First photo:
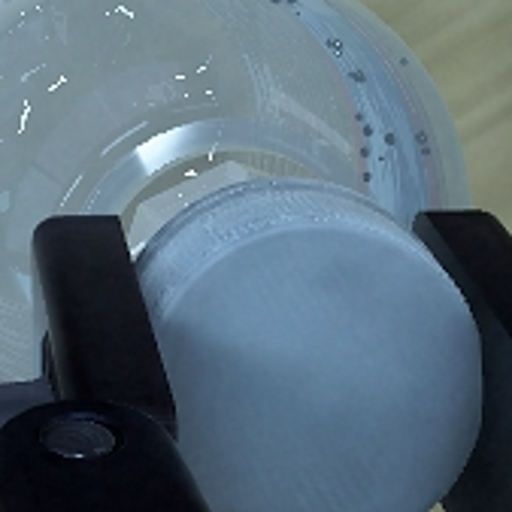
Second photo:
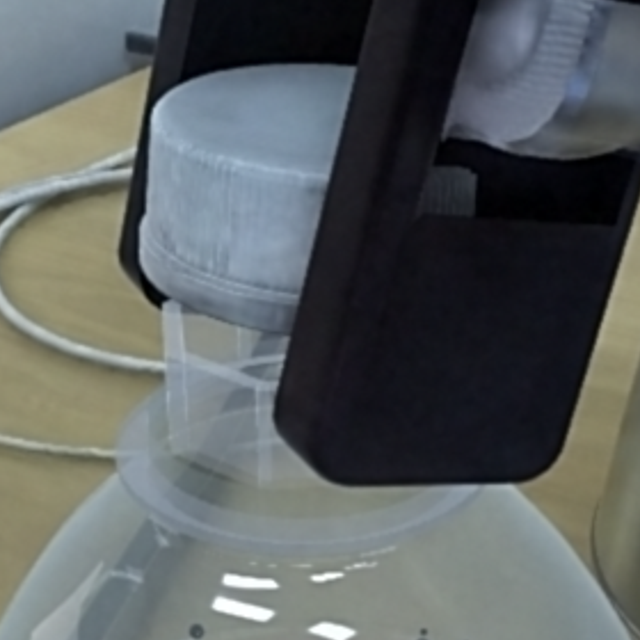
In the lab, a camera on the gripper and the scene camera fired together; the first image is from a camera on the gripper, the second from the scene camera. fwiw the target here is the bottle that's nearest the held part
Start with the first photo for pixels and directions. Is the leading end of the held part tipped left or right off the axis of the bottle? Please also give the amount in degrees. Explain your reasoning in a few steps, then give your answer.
Leading end at (281, 347)
10 mm back along its center line: (307, 382)
If it were straight, that would be at (307, 372)
The difference has a component of 0.4 px right
At about 12.86 px/mm, that's 0.4 / 12.86 = 0.0 mm
Its tail end leans asin(0.0 / 10) = 0° that way
Final answer: 0°
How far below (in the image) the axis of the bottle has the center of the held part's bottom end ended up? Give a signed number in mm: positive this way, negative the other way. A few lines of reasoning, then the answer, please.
Leading end at (281, 347), bottle at (254, 308)
Gap along the axis ≈ 3.7 mm
Pushed straight on, it lands at (272, 338)
Its miss has a component of 29.7 px toward the bottom of the picture
Scale that way ≈ 11.79 px/mm
Offset = 29.7 / 11.79 = 2.5 mm
Final answer: 2.5
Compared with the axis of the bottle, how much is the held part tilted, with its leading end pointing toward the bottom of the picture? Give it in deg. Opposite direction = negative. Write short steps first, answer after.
Leading end at (281, 347)
10 mm back along its center line: (307, 382)
If it were straight, that would be at (307, 372)
The difference has a component of 9.5 px toward the bottom of the picture
At about 12.88 px/mm, that's 9.5 / 12.88 = 0.7 mm
Its tail end leans asin(0.7 / 10) = 4° that way, so its leading end points toward the top of the picture
Final answer: -4
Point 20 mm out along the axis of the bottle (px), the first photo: (304, 357)
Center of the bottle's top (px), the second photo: (303, 321)
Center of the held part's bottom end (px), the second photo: (324, 264)
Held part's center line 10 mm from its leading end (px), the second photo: (332, 140)
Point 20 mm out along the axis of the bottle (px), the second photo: (301, 70)
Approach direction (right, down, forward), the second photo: [0.01, 0.86, 0.51]
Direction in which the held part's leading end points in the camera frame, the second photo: [-0.06, 0.88, 0.48]
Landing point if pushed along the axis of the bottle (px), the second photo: (324, 307)
